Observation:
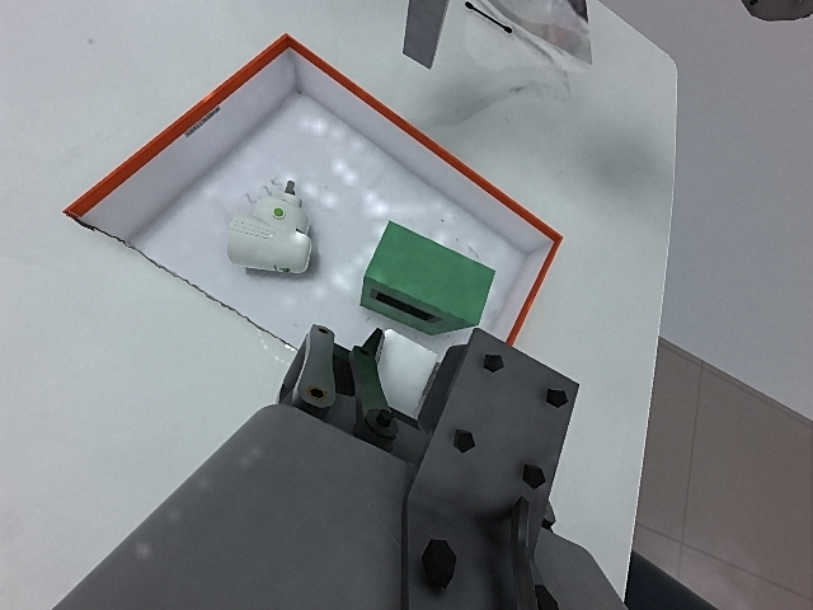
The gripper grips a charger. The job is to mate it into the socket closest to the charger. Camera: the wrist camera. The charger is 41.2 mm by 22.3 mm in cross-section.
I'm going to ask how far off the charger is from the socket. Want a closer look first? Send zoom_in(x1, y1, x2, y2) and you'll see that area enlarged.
zoom_in(360, 300, 510, 450)
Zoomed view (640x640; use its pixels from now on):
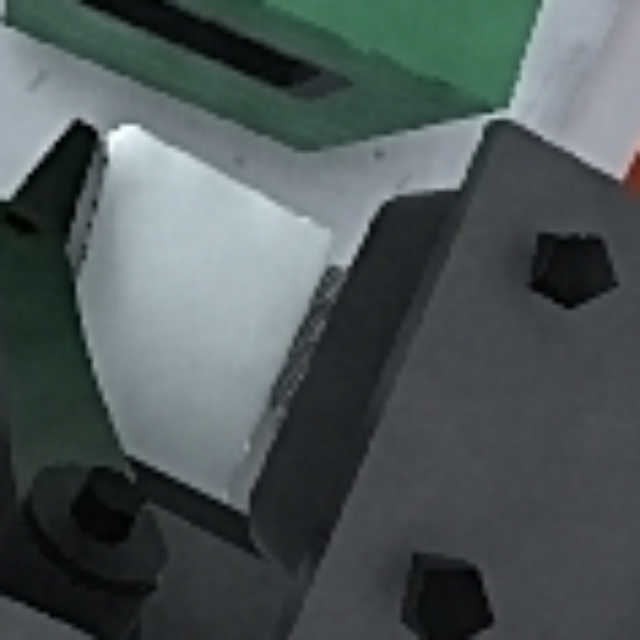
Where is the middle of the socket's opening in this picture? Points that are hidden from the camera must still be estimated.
(190, 32)
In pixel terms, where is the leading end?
(221, 182)
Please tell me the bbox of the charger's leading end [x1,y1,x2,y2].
[107, 119, 345, 238]
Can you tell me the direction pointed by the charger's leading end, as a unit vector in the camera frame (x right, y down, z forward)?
[0.44, -0.85, 0.29]
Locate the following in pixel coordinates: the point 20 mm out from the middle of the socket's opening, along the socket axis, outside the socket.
(145, 144)
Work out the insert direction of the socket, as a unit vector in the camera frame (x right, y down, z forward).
[0.36, -0.90, 0.25]
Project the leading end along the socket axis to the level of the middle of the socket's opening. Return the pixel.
(260, 78)
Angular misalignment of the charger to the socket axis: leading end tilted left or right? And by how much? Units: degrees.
right, 5°
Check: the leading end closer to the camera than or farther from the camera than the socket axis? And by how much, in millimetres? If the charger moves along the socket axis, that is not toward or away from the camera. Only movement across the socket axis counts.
Can't tell exactly from this view: probably between 5.0 mm farther and 21.0 mm farther. I'd look again from closer, or from another side.
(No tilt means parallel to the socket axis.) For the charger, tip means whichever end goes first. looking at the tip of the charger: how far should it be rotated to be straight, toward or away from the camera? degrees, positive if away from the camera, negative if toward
-3°
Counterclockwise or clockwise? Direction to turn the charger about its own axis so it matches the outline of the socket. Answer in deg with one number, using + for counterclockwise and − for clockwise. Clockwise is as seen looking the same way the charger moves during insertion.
1
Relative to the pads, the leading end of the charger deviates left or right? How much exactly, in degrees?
0°
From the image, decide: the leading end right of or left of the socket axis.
right
